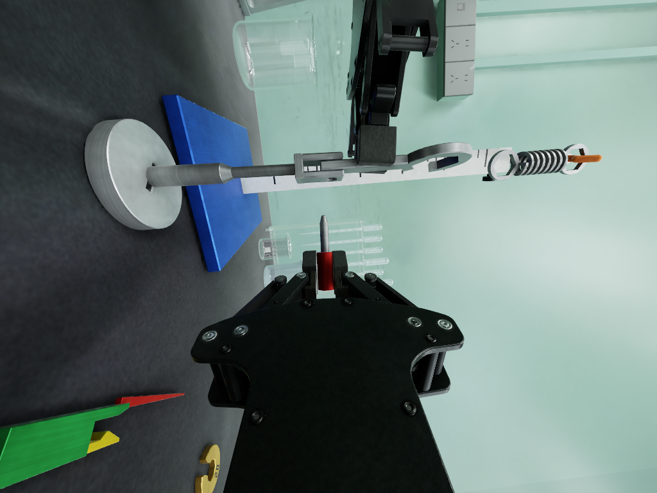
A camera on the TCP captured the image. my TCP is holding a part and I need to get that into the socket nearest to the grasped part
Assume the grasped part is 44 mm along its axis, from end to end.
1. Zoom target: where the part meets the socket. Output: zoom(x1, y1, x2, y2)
zoom(250, 160, 370, 280)
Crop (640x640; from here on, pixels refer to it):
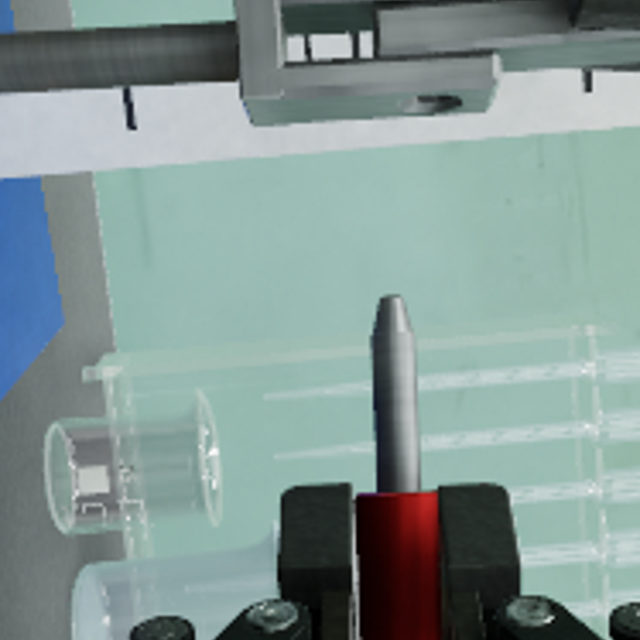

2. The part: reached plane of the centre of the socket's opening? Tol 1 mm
no
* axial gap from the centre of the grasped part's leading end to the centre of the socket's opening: 18.5 mm

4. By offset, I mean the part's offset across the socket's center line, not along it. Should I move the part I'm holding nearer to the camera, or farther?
I should move it nearer.
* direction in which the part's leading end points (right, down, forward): [-0.04, -1.00, 0.00]
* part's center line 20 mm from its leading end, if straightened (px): (402, 476)
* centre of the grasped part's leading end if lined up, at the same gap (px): (441, 282)

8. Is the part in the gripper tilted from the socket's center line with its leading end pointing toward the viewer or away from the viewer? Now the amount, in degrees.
0.6° away
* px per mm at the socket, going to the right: 9.7

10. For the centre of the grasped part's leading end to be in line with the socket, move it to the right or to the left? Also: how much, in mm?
5.4 mm right

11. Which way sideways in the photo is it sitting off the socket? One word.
left
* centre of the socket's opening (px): (430, 103)
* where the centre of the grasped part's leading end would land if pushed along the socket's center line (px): (380, 129)
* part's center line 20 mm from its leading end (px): (398, 476)
